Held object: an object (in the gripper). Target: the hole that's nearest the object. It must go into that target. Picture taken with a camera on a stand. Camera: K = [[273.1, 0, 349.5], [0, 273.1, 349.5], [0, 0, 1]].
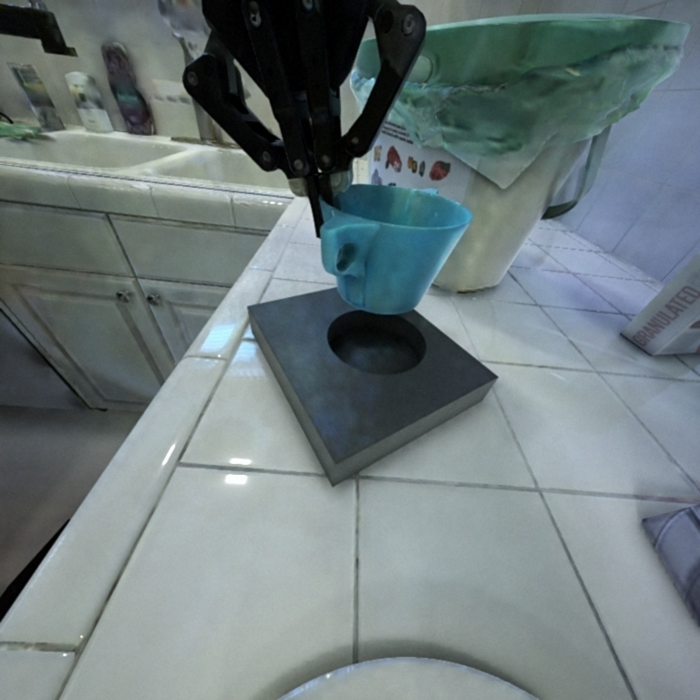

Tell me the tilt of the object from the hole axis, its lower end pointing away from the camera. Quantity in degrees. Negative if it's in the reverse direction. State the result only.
0
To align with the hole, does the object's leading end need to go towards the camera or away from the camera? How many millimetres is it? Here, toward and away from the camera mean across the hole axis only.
29 mm towards
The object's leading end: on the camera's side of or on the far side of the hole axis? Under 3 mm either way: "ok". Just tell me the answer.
far side
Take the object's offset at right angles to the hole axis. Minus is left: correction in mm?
6 mm
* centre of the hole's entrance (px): (376, 337)
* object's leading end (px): (378, 291)
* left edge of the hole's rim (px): (328, 328)
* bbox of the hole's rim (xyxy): [327, 309, 426, 374]
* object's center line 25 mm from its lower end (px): (384, 262)
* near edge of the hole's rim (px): (370, 373)
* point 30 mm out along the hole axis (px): (383, 305)
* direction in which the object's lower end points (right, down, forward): [-0.10, 0.74, 0.67]
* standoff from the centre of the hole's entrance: 23 mm
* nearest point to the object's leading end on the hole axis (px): (382, 313)
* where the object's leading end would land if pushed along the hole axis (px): (374, 315)
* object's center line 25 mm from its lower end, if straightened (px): (384, 262)
